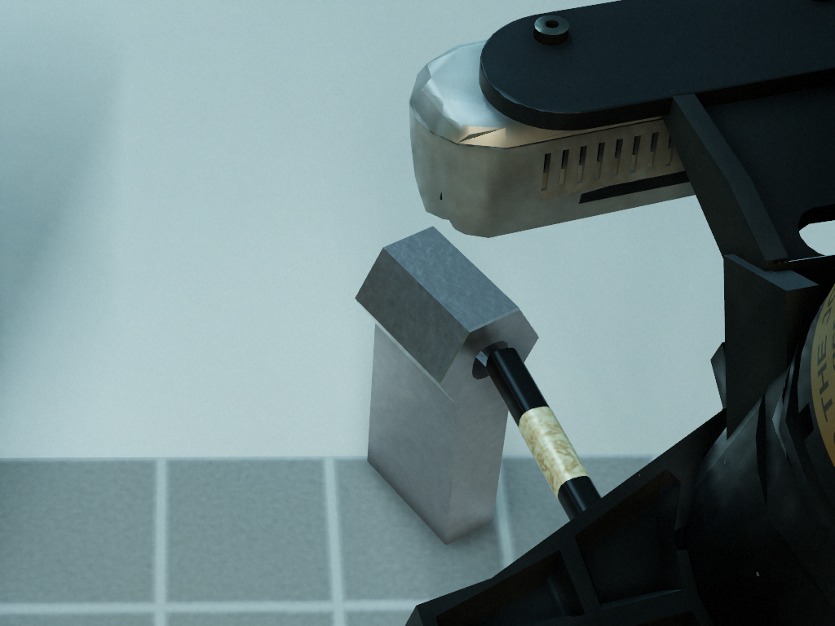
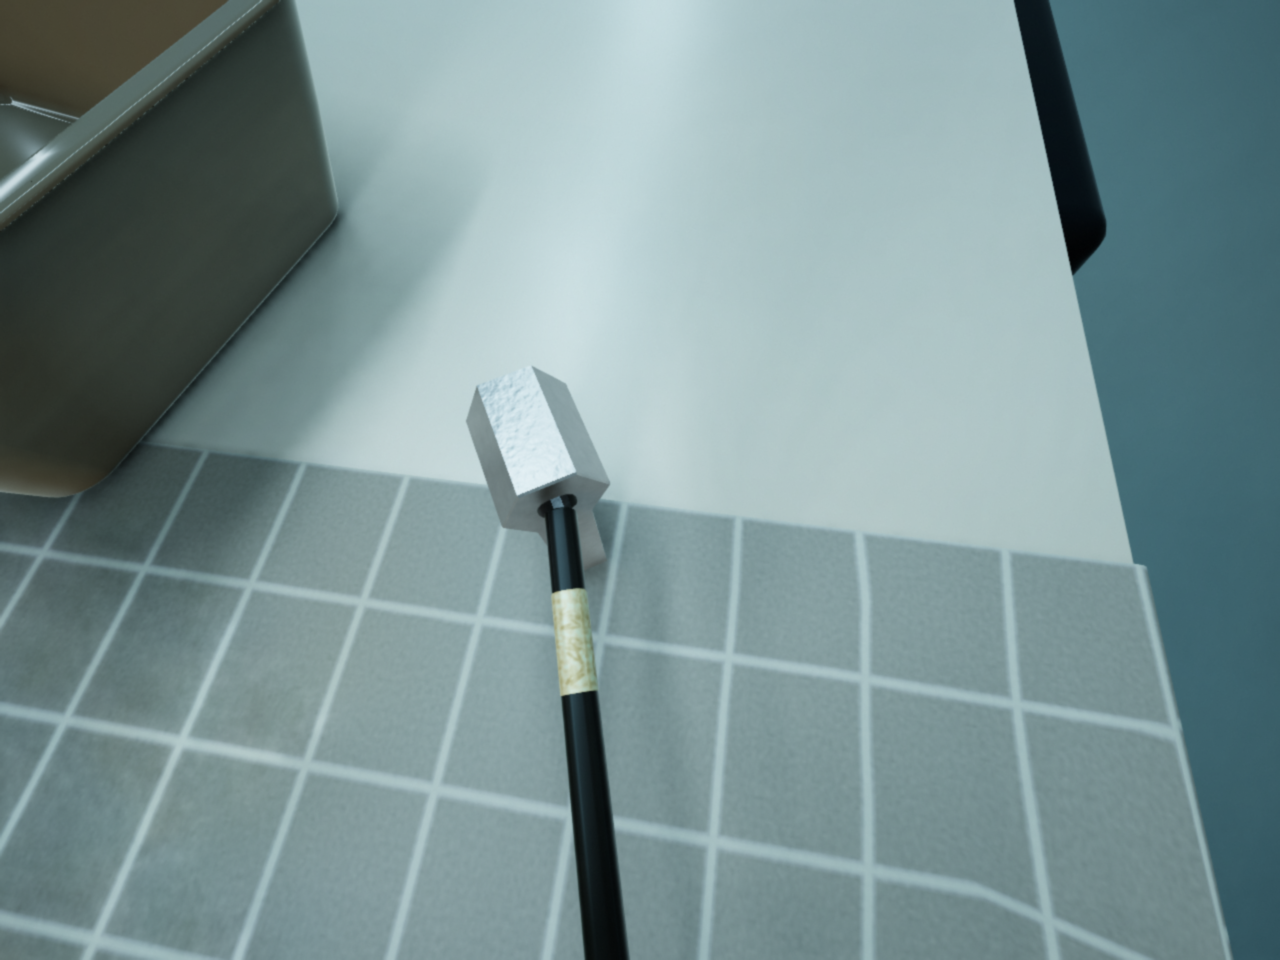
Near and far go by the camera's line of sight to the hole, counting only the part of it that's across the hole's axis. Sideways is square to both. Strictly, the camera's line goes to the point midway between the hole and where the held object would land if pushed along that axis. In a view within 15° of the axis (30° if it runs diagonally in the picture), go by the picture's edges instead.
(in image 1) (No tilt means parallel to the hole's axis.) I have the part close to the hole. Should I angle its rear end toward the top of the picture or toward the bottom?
Top
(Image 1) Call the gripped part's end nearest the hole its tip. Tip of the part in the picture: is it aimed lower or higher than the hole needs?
higher
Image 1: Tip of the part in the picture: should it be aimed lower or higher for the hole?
lower
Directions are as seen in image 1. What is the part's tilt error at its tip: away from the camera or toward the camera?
The tip is off by 7° away from the camera.
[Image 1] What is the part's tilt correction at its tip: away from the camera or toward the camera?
The tip needs 7° toward the camera.
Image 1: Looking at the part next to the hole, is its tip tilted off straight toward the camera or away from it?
Its tip is tilted off away from the camera.
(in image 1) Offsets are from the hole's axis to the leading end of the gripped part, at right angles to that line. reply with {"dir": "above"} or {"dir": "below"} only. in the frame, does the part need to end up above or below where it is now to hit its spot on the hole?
{"dir": "below"}
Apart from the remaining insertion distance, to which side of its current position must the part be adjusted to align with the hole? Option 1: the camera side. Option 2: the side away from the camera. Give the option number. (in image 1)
2
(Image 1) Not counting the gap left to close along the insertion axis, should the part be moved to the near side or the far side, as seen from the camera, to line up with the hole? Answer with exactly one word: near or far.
far
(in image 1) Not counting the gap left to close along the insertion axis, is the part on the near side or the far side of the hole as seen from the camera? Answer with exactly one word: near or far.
near
